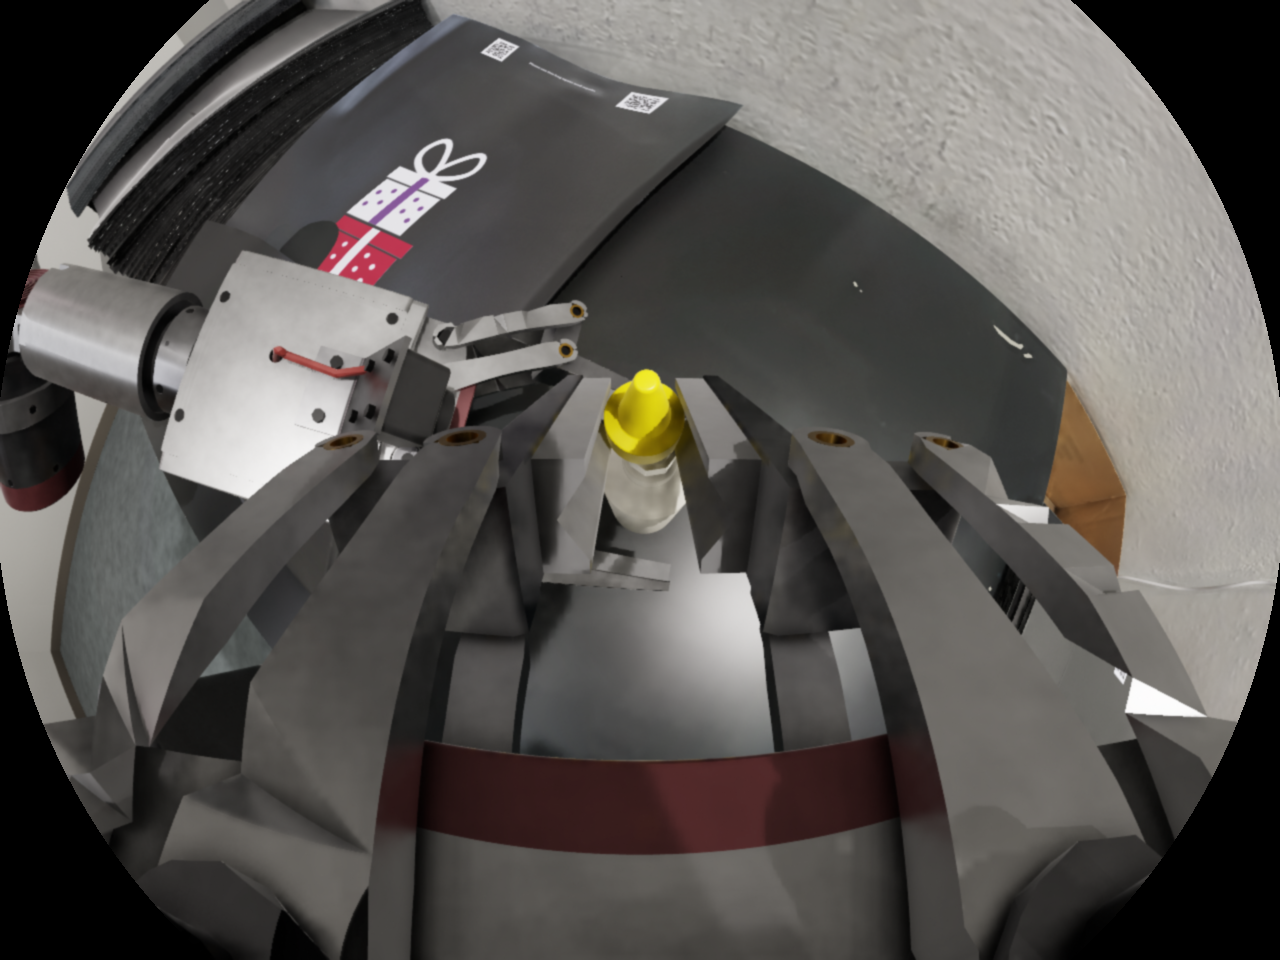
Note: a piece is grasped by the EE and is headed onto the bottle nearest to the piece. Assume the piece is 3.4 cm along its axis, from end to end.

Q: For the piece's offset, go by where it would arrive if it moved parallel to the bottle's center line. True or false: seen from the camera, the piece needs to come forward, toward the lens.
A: True
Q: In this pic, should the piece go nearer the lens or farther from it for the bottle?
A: Nearer
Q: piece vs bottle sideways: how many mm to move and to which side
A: 2.9 mm, right
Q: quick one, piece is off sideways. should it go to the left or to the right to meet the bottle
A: to the right
